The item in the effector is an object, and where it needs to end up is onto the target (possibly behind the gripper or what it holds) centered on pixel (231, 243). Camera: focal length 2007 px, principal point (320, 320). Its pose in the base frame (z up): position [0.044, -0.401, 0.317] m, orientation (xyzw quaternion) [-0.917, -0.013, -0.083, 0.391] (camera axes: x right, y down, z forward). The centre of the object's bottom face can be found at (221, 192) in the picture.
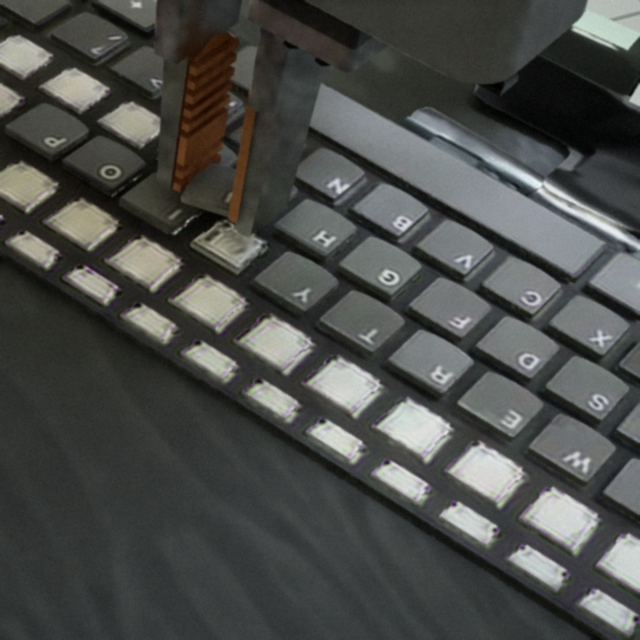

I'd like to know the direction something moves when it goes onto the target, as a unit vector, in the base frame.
[0.00, 0.00, -1.00]
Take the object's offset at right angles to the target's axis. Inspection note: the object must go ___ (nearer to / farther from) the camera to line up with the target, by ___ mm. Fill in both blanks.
Nearer to, 8.2 mm
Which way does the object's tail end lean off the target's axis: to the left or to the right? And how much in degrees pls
Left, 1°
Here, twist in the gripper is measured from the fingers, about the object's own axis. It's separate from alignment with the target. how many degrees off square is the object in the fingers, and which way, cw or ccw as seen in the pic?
18° ccw
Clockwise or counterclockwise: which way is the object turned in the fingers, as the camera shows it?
counterclockwise
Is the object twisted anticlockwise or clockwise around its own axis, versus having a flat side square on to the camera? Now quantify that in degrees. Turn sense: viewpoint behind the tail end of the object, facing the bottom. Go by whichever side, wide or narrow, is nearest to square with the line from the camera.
Clockwise, 13°
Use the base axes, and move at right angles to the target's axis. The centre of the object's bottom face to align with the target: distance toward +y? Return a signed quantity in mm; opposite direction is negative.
-8.7
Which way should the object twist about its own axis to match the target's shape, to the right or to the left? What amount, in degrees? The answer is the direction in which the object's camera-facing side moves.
Left, 18°
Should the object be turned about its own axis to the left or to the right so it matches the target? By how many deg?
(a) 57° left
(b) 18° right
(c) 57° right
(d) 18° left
d
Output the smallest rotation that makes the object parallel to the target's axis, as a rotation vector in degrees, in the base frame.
[0, 1, 0]
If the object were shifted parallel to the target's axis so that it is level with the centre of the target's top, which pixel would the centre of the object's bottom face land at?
(217, 217)
